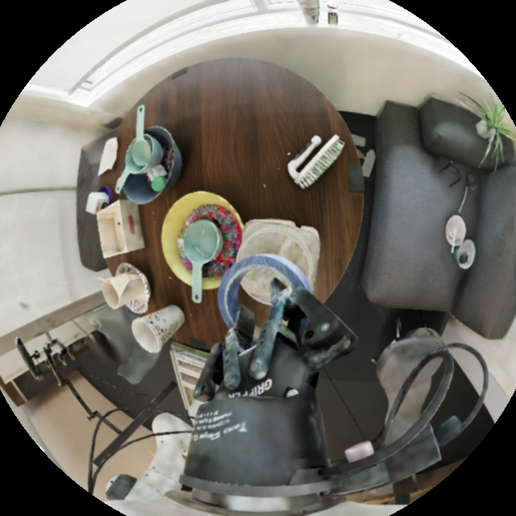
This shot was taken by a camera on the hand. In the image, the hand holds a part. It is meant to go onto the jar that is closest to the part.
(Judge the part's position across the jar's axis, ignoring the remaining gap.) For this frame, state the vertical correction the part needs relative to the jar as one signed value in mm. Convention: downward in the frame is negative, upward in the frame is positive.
+29.7 mm

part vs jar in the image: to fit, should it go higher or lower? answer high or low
high

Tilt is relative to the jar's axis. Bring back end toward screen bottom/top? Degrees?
Toward screen bottom, 6°

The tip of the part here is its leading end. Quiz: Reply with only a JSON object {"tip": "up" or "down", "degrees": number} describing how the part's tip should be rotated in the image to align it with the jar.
{"tip": "up", "degrees": 6}

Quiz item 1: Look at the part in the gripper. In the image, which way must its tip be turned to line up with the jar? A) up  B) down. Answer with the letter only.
A

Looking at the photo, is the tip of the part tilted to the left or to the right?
To the right.
